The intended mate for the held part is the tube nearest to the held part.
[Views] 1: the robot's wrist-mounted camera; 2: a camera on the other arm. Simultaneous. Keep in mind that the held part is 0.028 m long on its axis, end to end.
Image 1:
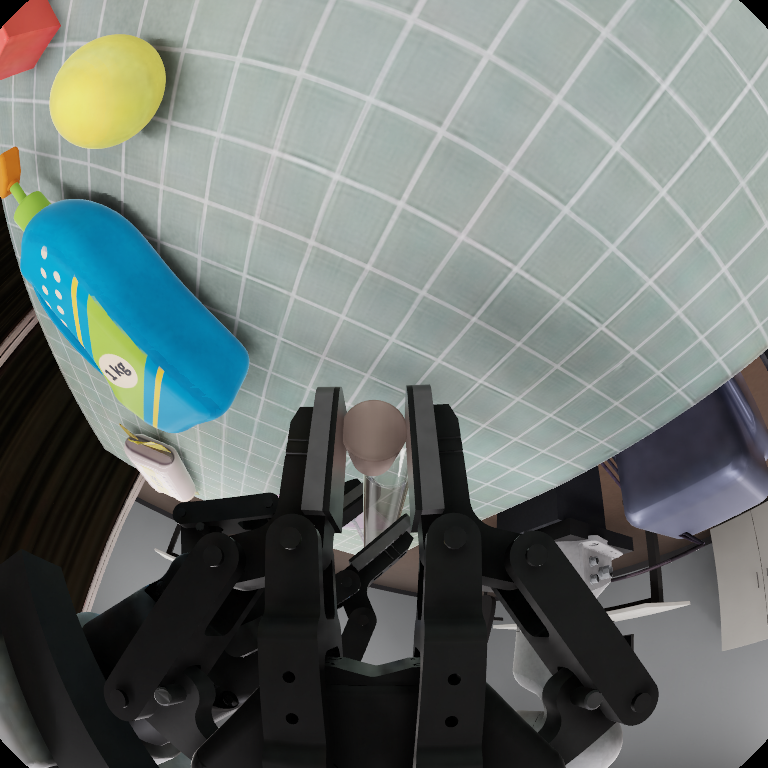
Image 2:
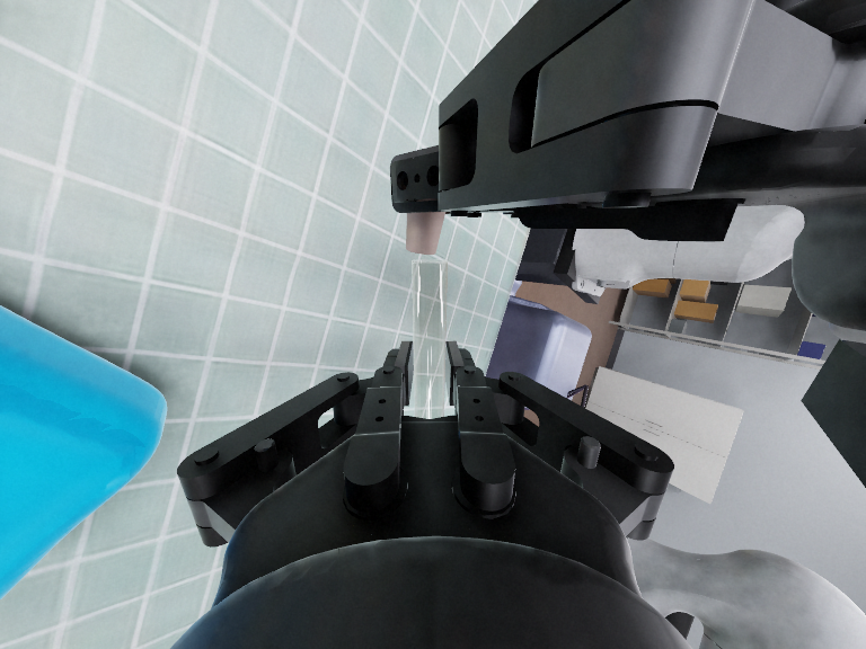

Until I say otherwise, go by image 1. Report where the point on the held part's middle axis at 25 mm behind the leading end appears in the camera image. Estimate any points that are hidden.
[374, 432]
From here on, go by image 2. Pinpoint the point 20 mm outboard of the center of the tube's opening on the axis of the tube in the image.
[429, 219]
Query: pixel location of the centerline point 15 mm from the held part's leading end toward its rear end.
[424, 220]
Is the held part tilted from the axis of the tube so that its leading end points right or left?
left
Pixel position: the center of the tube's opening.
[429, 260]
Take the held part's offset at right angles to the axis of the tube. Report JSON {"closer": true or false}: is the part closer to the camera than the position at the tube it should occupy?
{"closer": true}
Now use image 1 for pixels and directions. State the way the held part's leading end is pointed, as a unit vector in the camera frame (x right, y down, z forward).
[-0.05, 0.47, 0.88]
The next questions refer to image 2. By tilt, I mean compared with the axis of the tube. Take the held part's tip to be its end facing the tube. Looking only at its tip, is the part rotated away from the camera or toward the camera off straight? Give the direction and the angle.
Away from the camera, 8°
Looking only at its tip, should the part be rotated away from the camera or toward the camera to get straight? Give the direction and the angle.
Toward the camera, 8°
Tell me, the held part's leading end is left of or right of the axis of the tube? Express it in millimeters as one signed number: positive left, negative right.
5
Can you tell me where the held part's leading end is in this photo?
[420, 251]
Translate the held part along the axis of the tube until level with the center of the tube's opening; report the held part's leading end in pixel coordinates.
[420, 260]
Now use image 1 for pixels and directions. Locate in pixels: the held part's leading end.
[372, 456]
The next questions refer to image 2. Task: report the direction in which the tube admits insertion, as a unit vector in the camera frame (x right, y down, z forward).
[-0.01, 0.96, 0.29]
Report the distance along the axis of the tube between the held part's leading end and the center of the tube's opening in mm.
4 mm
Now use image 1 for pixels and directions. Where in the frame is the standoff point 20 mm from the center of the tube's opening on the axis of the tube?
[392, 436]
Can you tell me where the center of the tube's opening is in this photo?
[388, 464]
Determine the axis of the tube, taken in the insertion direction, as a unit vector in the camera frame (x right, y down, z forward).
[-0.05, 0.64, 0.77]
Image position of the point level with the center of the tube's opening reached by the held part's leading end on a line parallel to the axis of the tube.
[372, 461]
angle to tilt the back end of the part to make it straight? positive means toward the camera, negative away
-11°
